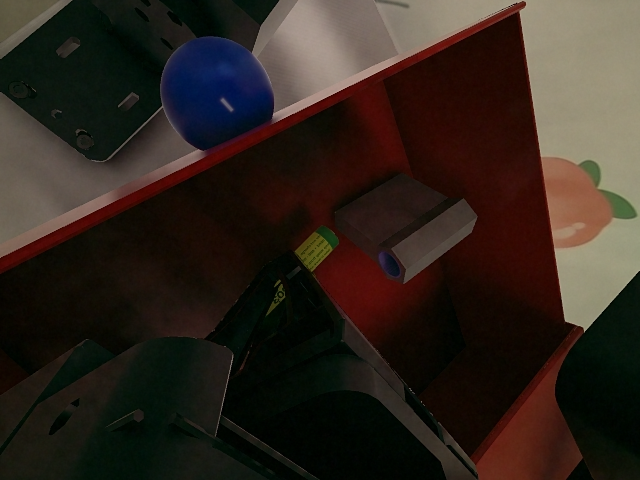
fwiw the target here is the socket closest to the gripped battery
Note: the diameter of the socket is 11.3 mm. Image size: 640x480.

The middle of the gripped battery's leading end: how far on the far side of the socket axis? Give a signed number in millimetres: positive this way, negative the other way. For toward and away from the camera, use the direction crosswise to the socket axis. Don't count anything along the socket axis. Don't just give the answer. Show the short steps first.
Leading end at (332, 232), socket at (389, 264)
Gap along the axis ≈ 11.4 mm
Pushed straight in, it lands at (353, 219)
Its miss has a component of 4.1 px away from the camera
Scale that way ≈ 1.22 px/mm
Offset = 4.1 / 1.22 = 3.4 mm
So: 3.4
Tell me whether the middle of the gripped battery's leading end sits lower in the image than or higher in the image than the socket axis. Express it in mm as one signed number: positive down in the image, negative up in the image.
-23.2
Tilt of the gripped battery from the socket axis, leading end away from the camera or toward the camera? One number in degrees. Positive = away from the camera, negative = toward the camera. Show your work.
If it were straight, the gripped battery would be seen about 65° from end-on
It's seen about 75° from end-on
Its tail end leans 75 - 65 = 10° away from the camera, so its leading end points toward the camera
So: -10
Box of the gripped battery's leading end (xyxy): [322, 222, 341, 241]
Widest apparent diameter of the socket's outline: 29 px
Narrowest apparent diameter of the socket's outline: 14 px
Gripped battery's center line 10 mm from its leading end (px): (314, 249)
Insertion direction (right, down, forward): [0.79, -0.48, 0.37]
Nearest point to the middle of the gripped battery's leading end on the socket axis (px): (368, 279)
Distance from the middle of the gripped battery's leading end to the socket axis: 23.4 mm
